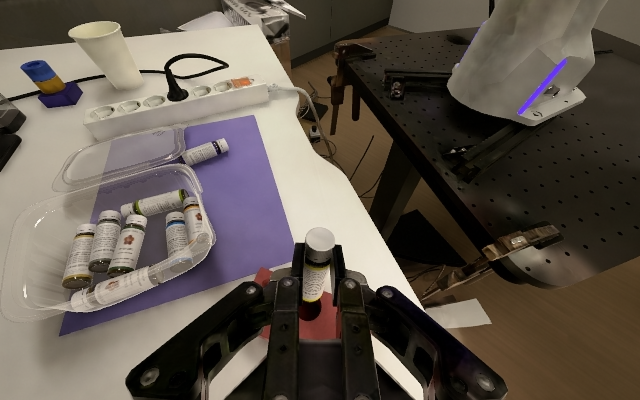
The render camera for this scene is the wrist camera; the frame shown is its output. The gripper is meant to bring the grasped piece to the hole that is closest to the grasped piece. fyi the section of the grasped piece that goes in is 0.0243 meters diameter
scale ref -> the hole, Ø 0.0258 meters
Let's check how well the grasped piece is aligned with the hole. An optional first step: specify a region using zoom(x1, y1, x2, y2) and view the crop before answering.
zoom(260, 220, 370, 330)
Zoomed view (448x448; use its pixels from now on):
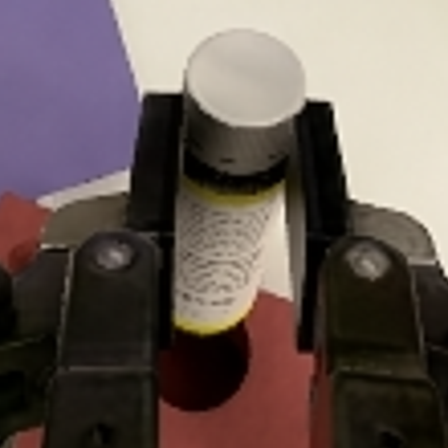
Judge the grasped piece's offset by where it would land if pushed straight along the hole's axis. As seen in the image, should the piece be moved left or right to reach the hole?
Left
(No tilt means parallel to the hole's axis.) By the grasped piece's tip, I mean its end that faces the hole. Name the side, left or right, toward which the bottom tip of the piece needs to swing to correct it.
right
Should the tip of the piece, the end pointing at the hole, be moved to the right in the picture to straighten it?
Yes
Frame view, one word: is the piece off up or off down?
up
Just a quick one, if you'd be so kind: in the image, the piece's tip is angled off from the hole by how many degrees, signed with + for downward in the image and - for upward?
+9°
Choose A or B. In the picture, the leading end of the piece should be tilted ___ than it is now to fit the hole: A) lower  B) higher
B
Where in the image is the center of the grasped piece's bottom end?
(203, 285)
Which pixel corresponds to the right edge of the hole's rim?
(251, 352)
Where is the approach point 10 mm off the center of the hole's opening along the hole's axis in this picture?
(196, 341)
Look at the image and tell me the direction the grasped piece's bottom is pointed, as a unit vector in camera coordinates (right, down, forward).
[-0.12, 0.72, 0.69]
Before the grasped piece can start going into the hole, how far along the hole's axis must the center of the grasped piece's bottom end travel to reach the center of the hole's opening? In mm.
Hard to tell from nearly end-on: probably 0 to 25 mm. A look from the side would settle it.
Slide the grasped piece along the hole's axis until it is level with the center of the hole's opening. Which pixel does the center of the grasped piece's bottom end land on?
(204, 309)
